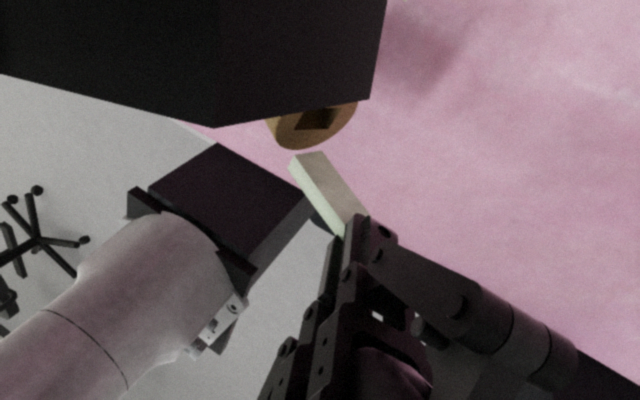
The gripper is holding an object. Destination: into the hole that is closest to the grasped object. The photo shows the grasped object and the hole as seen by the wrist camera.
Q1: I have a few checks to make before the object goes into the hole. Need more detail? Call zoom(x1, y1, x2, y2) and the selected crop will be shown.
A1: zoom(180, 70, 360, 250)
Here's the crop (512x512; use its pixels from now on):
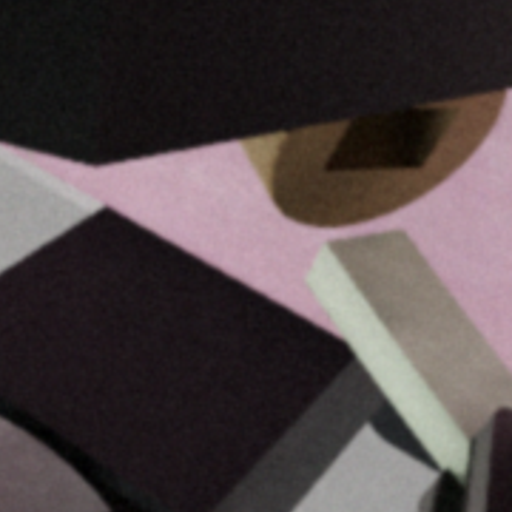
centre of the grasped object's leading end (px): [354, 254]
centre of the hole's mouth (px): [392, 139]
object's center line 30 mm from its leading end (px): [451, 378]
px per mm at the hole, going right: 5.5
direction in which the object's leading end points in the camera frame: [-0.56, -0.74, 0.38]
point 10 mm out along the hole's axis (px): [418, 179]
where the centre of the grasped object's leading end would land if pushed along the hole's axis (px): [316, 189]
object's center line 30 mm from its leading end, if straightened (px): [434, 389]
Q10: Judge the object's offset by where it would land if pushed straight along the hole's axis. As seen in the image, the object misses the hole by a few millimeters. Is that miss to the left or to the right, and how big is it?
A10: To the left, 16.7 mm
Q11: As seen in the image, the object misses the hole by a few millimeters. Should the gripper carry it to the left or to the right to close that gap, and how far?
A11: To the right, 16.7 mm
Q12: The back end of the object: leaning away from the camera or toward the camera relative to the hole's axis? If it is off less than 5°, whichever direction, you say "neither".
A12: neither
